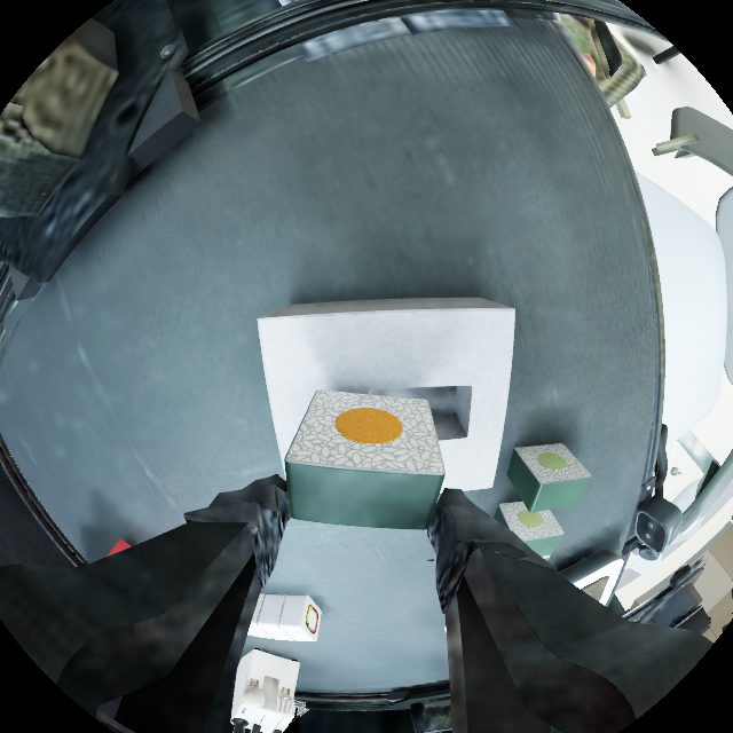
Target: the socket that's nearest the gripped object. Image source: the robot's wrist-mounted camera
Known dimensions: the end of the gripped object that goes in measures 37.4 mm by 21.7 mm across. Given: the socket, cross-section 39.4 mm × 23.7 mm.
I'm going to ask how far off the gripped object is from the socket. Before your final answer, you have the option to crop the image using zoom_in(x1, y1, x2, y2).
zoom_in(210, 250, 570, 610)
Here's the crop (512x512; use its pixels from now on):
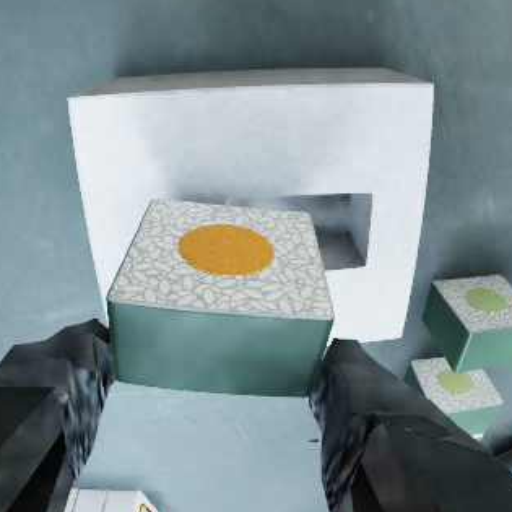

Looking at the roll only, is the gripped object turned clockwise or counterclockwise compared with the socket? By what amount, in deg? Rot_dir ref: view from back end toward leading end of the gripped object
7° clockwise

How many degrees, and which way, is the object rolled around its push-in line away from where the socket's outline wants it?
7° clockwise.

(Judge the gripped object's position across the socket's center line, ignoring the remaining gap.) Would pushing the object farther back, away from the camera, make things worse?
No

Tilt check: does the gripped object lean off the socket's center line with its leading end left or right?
right

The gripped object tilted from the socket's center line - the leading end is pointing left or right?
right

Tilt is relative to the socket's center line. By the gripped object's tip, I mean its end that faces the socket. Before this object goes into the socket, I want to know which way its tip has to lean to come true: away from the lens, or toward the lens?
Away from the lens

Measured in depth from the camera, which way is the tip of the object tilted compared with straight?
Toward the camera

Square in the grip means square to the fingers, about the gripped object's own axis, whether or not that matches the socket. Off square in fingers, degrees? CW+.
-2°

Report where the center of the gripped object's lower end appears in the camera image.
(227, 242)

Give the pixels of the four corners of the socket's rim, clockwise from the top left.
(224, 198), (373, 191), (366, 268), (229, 275)

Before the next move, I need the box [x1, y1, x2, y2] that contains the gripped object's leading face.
[151, 196, 310, 282]

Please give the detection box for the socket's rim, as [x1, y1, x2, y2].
[224, 191, 373, 275]

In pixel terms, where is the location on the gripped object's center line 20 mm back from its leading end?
(223, 294)

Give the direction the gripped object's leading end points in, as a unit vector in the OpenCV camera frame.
[0.05, -0.37, 0.93]

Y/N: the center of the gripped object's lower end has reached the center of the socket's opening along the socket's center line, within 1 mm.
no

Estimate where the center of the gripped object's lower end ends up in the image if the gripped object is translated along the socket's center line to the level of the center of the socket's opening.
(228, 222)
